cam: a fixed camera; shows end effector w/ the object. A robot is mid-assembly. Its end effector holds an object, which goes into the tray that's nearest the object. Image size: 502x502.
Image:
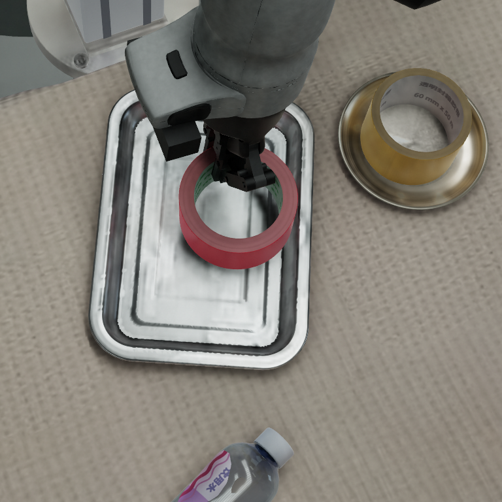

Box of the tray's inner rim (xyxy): [99, 95, 302, 357]
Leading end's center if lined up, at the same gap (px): (205, 220)
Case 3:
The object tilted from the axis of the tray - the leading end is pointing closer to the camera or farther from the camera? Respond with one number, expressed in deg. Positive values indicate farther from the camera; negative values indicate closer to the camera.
1.5
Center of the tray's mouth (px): (205, 221)
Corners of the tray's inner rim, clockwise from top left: (123, 95), (302, 109), (293, 357), (99, 344)
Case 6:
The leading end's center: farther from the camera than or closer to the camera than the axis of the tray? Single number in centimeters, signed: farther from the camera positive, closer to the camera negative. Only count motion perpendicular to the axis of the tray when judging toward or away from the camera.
0.94
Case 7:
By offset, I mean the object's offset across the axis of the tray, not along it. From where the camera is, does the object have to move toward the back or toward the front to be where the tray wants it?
front
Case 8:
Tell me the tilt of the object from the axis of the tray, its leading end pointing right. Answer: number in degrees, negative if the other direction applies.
1.4
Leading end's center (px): (236, 215)
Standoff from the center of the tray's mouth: 0.26 cm
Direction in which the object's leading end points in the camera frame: [-0.05, 0.32, 0.95]
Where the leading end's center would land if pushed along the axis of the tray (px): (236, 216)
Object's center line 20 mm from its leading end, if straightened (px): (237, 206)
